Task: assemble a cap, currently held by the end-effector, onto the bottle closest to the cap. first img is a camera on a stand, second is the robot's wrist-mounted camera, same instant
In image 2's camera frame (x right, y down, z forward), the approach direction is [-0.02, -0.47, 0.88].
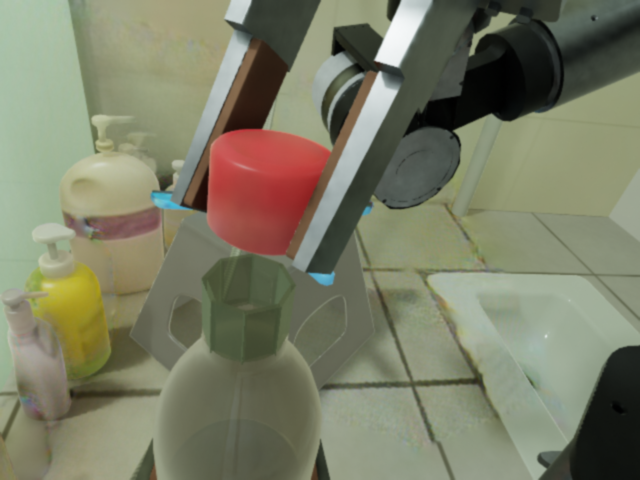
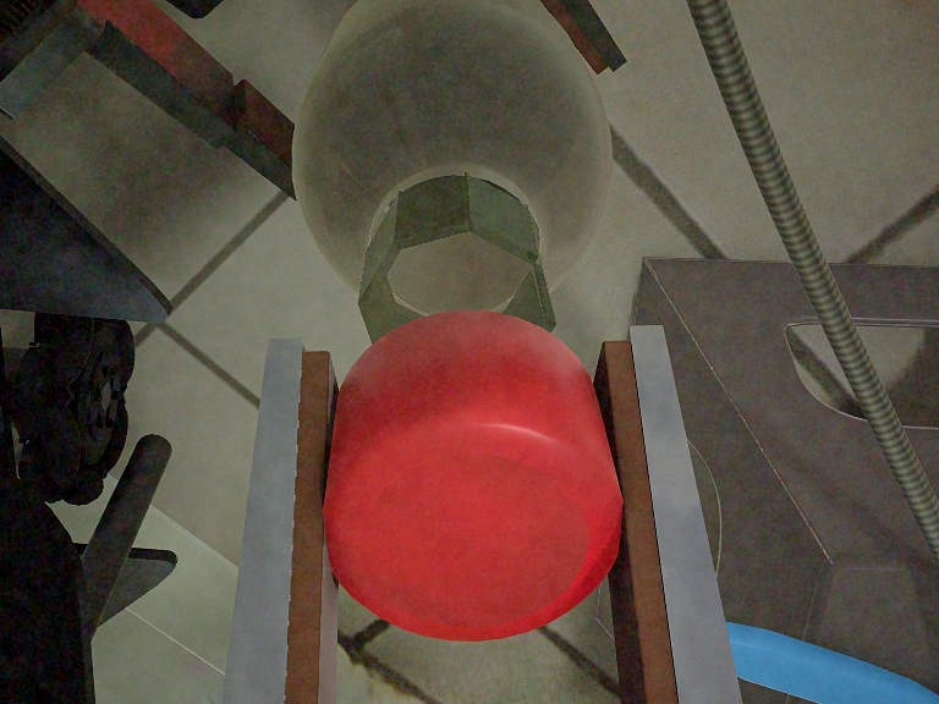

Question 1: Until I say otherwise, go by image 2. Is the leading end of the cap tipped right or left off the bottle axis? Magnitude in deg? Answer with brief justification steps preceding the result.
Leading end at [466, 415]
20 mm back along its center line: [473, 526]
If it were straight, that would be at [469, 516]
The difference has a component of 4.1 px right
At about 9.62 px/mm, that's 4.1 / 9.62 = 0.4 mm
Its rear end leans asin(0.4 / 20) = 1° that way, so its leading end points left
So: left, 1°
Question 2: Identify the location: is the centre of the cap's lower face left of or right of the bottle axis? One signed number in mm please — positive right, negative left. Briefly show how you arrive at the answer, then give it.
Leading end at [466, 415], bottle at [458, 314]
Gap along the axis ≈ 14.8 mm
Pushed straight on, it lands at [464, 357]
Its miss has a component of 5.7 px right
Scale that way ≈ 7.58 px/mm
Offset = 5.7 / 7.58 = 0.8 mm
So: 0.8
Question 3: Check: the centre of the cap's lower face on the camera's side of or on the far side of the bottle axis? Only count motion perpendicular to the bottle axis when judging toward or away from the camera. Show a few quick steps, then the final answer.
Image 2: leading end at [466, 415], bottle at [458, 314]
Image 1: leading end at [266, 227], bottle at [249, 281]
Let g be the gap along the axis, d the offset away from image 2's camera, and s the offset to the right in image 2
s ≈ 0.8 mm
In image 2 it looks 12.1 mm out along the axis: 0.44 g + 0.9 d - 0.01 s = 12.1
In image 1 it looks 14.8 mm out along the axis: 0.76 g + 0.51 d + 0.4 s = 14.8
Solving: g = 14.9 mm, d = 6.2 mm
So: far side
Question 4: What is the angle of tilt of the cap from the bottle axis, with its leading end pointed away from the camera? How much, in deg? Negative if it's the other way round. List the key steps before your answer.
If it were straight, the cap would be seen about 31° from end-on
It's seen about 35° from end-on
Its rear end leans 35 - 31 = 4° away from the camera, so its leading end points towards the camera
So: -4
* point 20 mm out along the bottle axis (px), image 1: [254, 221]
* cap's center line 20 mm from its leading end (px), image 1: [275, 158]
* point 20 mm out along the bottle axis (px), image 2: [459, 392]
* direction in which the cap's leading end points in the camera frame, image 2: [-0.04, -0.53, 0.85]
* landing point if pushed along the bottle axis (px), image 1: [261, 269]
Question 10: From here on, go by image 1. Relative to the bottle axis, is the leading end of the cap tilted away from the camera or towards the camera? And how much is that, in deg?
towards, 4°
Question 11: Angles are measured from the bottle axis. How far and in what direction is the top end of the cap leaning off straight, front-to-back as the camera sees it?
4° away from the camera
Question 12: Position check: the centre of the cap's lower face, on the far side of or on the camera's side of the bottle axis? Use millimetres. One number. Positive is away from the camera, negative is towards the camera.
5.5
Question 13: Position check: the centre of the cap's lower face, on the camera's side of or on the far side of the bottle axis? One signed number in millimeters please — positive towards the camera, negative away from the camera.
-5.5
